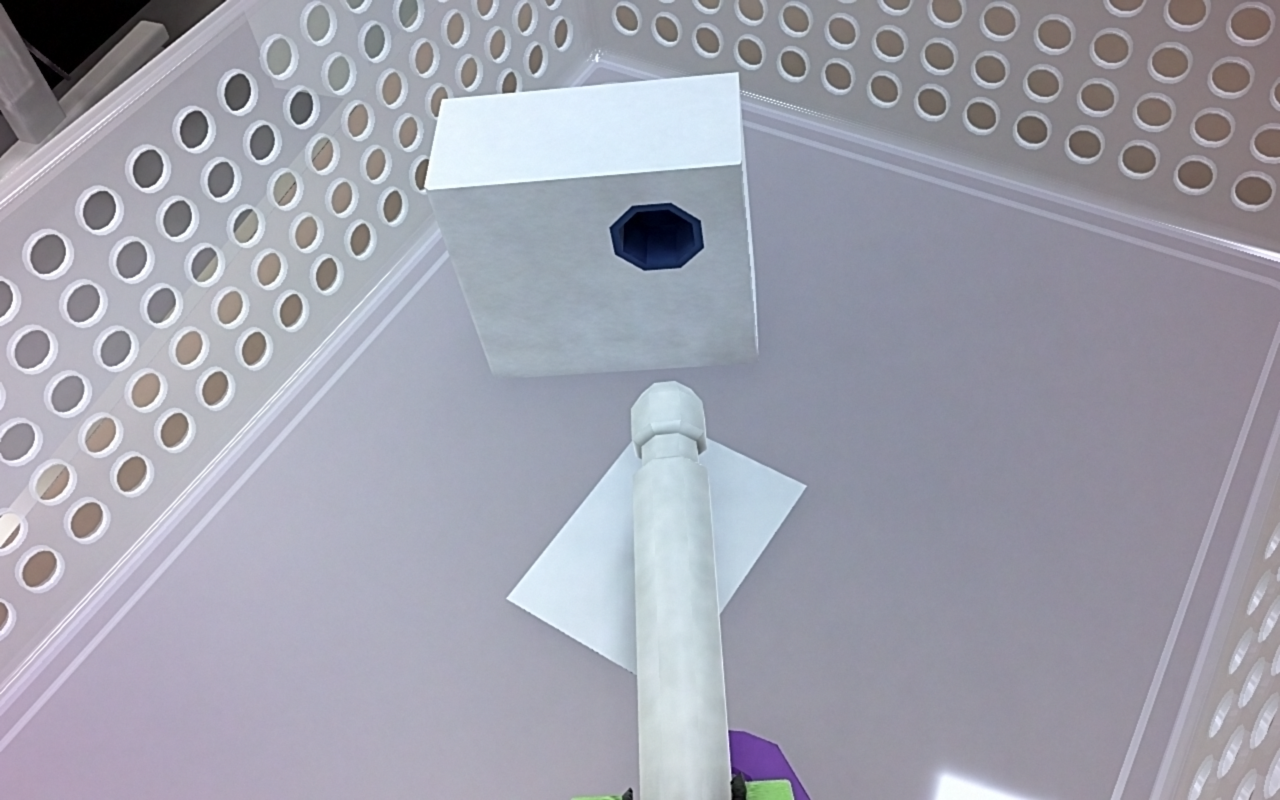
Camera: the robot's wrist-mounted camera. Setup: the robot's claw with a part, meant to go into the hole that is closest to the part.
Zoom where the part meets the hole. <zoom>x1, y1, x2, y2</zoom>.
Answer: <zoom>340, 80, 950, 690</zoom>
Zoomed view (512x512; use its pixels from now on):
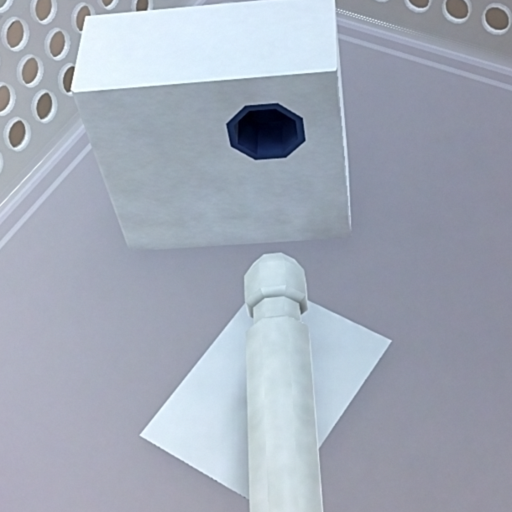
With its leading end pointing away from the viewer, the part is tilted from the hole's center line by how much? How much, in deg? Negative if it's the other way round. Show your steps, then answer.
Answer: Leading end at [274, 265]
30 mm back along its center line: [280, 390]
If it were straight, that would be at [272, 393]
The difference has a component of 2.8 px toward the viewer
At about 2.8 px/mm, that's 2.8 / 2.8 = 1.0 mm
Its tail end leans asin(1.0 / 30) = 2° that way, so its leading end points away from the viewer
Answer: 2
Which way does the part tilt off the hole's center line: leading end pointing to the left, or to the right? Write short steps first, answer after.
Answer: Leading end at [274, 265]
30 mm back along its center line: [280, 390]
If it were straight, that would be at [272, 393]
The difference has a component of 8.2 px to the right
At about 5.41 px/mm, that's 8.2 / 5.41 = 1.5 mm
Its tail end leans asin(1.5 / 30) = 3° that way, so its leading end points to the left
Answer: Left
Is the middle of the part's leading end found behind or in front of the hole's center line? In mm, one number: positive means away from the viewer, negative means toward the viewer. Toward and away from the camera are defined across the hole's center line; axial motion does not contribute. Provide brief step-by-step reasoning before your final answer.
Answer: Leading end at [274, 265], hole at [266, 132]
Gap along the axis ≈ 34.7 mm
Pushed straight in, it lands at [276, 143]
Its miss has a component of 11.1 px away from the viewer
Scale that way ≈ 3.2 px/mm
Offset = 11.1 / 3.2 = 3.5 mm
Answer: 3.5
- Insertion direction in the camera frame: [0.03, -0.79, 0.61]
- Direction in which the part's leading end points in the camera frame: [-0.02, -0.77, 0.64]
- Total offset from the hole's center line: 4.2 mm
